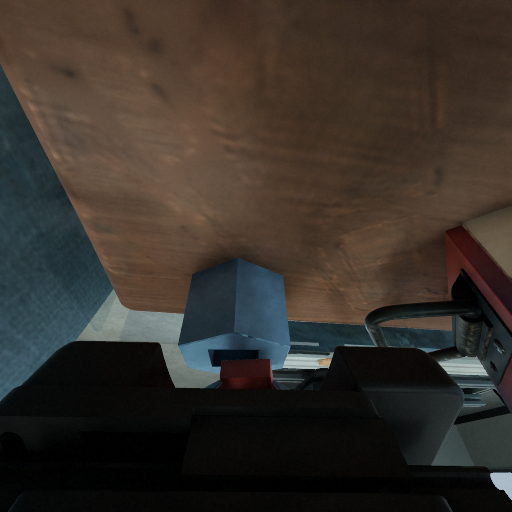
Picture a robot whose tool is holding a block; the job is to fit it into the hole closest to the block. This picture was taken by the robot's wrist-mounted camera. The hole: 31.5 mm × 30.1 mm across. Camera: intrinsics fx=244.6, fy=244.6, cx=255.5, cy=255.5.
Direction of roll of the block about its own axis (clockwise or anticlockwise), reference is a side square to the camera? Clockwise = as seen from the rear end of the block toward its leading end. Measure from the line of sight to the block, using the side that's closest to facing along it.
Anticlockwise

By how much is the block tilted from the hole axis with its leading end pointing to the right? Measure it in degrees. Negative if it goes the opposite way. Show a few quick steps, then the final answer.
Leading end at (248, 367)
10 mm back along its center line: (248, 385)
If it were straight, that would be at (248, 385)
The difference has a component of 0.3 px to the left
At about 1.68 px/mm, that's 0.3 / 1.68 = 0.2 mm
Its rear end leans asin(0.2 / 10) = 1° that way, so its leading end points to the right
Answer: 1

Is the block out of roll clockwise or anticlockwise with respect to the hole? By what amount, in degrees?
Anticlockwise, 9°

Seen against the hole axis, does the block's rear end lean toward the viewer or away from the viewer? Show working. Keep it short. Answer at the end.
Leading end at (248, 367)
10 mm back along its center line: (248, 385)
If it were straight, that would be at (248, 385)
The difference has a component of 0.2 px toward the viewer
At about 0.47 px/mm, that's 0.2 / 0.47 = 0.4 mm
Its rear end leans asin(0.4 / 10) = 2° that way, so its leading end points away from the viewer
Answer: Toward

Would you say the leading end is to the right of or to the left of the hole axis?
Right

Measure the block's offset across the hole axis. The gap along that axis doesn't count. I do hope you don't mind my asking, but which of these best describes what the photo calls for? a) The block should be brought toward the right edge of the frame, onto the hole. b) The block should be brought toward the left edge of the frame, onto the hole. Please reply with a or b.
b
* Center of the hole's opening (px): (235, 358)
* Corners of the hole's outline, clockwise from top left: (207, 349), (261, 349), (258, 366), (212, 366)
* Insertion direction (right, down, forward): [-0.01, -0.74, 0.67]
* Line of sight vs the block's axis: 70°
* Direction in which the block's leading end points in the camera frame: [0.01, -0.71, 0.71]
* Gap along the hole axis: 4.9 mm
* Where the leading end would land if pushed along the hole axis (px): (248, 359)
